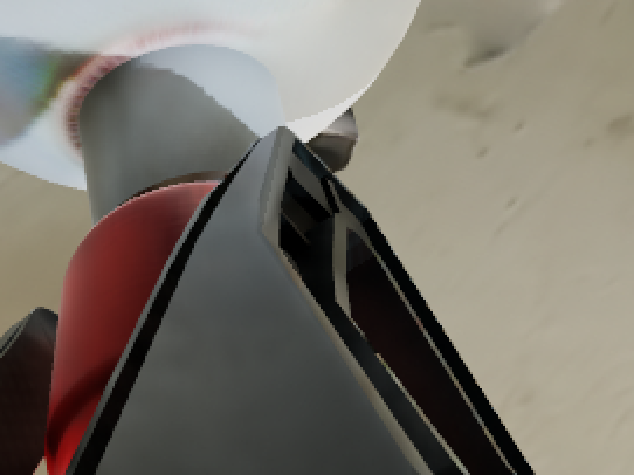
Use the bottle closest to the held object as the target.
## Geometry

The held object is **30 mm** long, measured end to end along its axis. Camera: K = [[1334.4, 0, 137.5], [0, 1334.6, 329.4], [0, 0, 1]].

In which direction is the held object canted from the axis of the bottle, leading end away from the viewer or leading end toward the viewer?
Away
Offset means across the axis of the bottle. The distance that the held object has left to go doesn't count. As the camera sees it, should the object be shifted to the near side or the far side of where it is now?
the far side
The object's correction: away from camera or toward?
Away from the camera.
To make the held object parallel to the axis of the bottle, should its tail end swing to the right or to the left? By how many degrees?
Right, 6 degrees
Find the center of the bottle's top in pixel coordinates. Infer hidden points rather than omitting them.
x=201, y=235
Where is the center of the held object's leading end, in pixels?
x=209, y=293
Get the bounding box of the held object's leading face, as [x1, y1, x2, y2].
[63, 173, 356, 397]
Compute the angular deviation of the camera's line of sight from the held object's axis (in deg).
40 degrees
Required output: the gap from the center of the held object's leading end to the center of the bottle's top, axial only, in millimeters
11.2 mm
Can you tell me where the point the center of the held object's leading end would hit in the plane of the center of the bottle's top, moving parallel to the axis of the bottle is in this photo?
x=191, y=197
